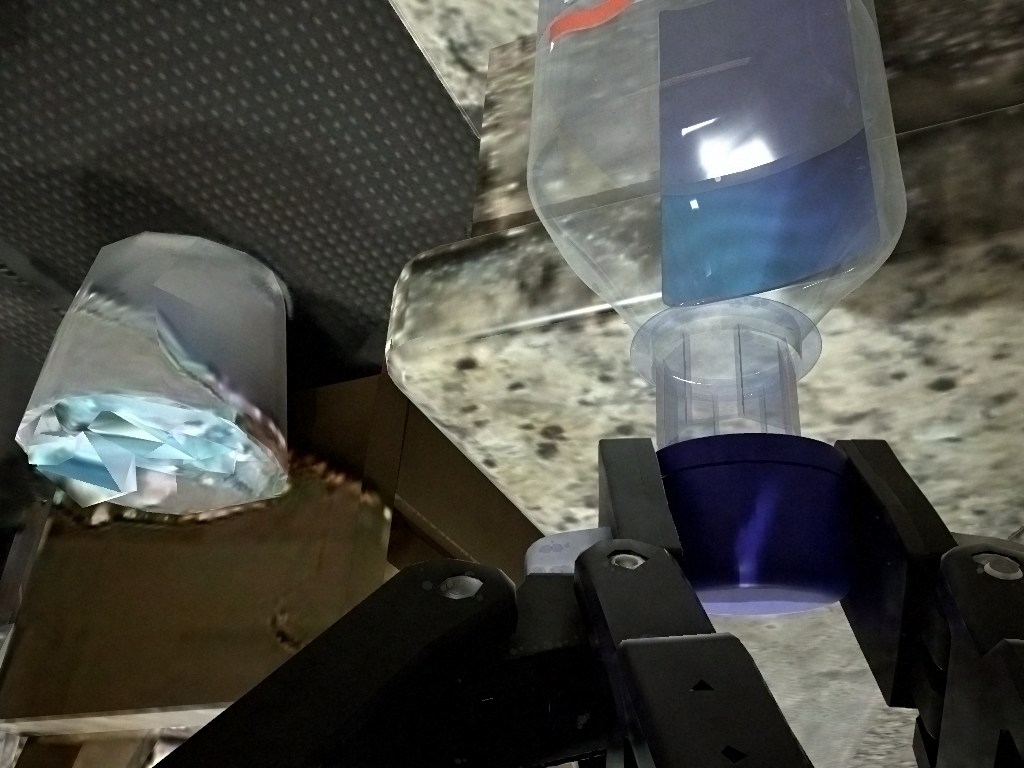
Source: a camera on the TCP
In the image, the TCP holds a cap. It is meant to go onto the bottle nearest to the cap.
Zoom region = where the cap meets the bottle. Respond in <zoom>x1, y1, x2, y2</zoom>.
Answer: <zoom>500, 310, 940, 750</zoom>
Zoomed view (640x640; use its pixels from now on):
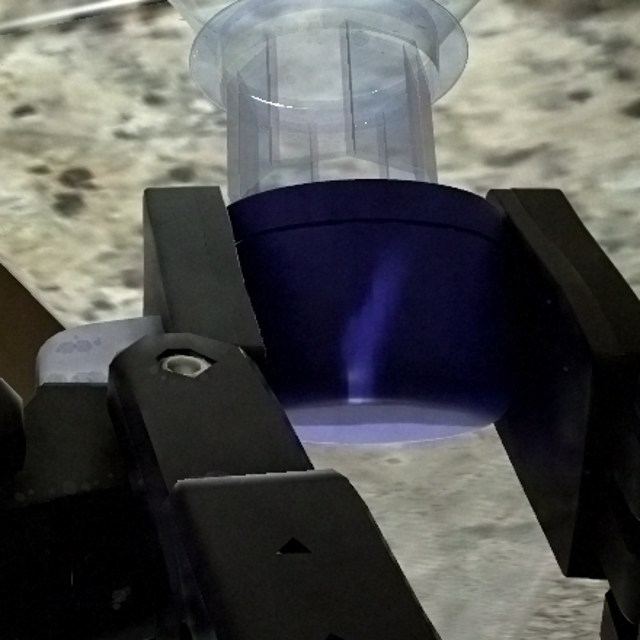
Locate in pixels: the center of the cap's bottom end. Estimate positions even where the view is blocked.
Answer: (353,223)
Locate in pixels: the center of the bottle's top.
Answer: (333,201)
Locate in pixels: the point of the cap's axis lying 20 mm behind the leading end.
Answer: (363,418)
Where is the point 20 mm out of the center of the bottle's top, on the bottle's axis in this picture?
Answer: (341,366)
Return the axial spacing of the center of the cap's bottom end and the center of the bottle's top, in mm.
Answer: 10.2 mm
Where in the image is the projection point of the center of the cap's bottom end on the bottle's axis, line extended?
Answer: (337,283)
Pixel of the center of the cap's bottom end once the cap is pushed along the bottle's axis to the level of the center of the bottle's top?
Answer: (348,137)
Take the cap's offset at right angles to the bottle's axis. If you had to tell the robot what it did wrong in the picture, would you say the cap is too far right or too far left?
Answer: I'd say it's too far right.
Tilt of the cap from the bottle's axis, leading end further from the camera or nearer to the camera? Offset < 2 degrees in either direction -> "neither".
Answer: Nearer
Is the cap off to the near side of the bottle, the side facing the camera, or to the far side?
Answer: near
